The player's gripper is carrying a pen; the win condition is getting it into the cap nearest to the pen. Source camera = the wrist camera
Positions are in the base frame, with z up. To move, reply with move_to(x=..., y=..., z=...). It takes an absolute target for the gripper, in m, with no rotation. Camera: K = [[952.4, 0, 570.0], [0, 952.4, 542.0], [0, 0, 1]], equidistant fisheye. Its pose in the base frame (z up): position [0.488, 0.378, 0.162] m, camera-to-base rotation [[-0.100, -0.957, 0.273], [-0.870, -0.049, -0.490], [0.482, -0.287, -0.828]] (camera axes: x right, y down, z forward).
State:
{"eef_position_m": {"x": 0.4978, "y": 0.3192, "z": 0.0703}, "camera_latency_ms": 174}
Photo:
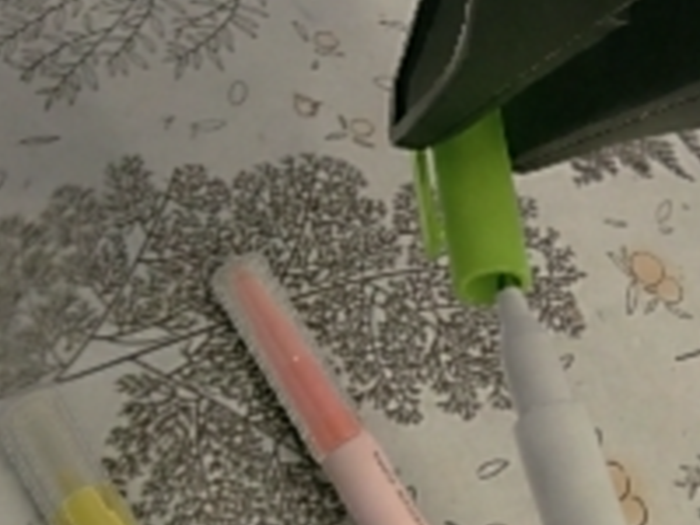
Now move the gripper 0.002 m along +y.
move_to(x=0.4978, y=0.3212, z=0.0703)

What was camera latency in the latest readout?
174 ms

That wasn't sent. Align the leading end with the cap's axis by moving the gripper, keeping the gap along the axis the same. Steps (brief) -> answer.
Now at {"x": 0.4978, "y": 0.3192, "z": 0.0703}
Move by {"x": 0.0001, "y": -0.0009, "z": -0.0045}
x: 0.4978 + 0.0001 = 0.4979
y: 0.3192 - 0.0009 = 0.3183
z: 0.0703 - 0.0045 = 0.0658
Answer: move_to(x=0.4979, y=0.3183, z=0.0658)
